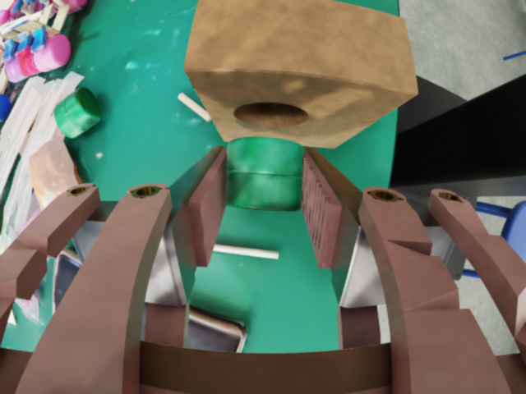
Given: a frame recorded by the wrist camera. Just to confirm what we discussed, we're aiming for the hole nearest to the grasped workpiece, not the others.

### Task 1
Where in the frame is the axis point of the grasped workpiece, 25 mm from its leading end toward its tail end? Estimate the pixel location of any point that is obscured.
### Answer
[261, 204]
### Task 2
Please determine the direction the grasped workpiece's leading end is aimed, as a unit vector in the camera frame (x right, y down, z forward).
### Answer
[0.07, -1.00, -0.01]
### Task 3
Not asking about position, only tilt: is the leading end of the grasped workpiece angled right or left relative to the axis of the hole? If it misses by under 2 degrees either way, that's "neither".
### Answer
neither
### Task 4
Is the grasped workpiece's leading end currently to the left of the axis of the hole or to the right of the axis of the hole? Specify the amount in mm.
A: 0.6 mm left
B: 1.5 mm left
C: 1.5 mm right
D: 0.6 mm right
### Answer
B
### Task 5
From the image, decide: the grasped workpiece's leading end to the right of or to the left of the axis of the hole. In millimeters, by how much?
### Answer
Left, 1.5 mm
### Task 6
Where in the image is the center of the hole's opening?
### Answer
[271, 116]
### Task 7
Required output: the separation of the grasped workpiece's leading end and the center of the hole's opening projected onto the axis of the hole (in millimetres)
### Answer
14.5 mm
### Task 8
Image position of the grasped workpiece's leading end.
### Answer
[266, 144]
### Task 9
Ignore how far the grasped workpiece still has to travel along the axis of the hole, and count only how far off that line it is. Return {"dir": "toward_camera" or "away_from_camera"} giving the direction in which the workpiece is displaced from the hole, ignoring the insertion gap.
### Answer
{"dir": "toward_camera"}
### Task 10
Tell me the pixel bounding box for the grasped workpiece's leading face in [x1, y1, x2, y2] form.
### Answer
[228, 135, 304, 151]
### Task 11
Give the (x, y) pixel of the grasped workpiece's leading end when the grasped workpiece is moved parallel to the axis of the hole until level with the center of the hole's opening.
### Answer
[267, 111]
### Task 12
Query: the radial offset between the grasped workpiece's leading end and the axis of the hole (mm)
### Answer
5.8 mm
